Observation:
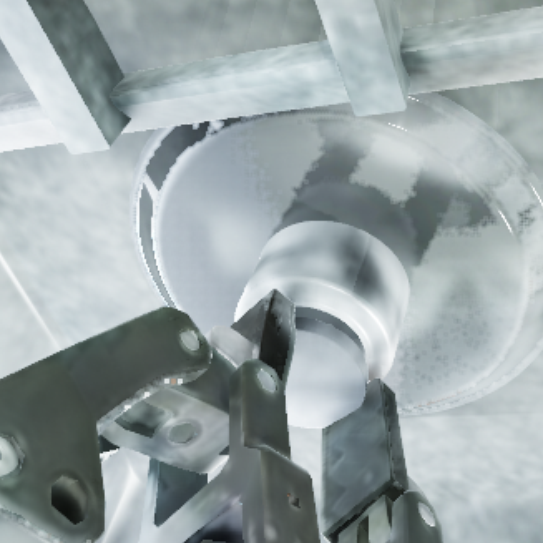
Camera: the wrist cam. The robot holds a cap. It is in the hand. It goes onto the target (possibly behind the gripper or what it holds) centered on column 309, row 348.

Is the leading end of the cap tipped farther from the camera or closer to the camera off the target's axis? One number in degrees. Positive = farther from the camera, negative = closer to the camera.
4.4

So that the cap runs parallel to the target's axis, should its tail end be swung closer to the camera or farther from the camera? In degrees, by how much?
farther, 4.4°

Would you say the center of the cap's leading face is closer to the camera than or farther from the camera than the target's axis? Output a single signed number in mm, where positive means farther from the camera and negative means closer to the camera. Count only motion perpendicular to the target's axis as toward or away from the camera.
4.0

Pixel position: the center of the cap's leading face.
(305, 365)

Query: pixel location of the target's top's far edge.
(295, 385)

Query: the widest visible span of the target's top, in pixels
122 px

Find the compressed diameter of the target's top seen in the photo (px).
82 px

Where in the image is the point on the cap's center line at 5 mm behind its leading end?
(300, 379)

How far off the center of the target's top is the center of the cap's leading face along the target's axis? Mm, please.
2.2 mm

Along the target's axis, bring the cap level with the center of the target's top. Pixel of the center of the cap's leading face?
(307, 358)

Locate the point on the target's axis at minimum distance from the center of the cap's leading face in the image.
(306, 355)

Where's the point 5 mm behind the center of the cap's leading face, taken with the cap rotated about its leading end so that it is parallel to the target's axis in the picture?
(299, 380)

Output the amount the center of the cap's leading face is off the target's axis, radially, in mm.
4.0 mm
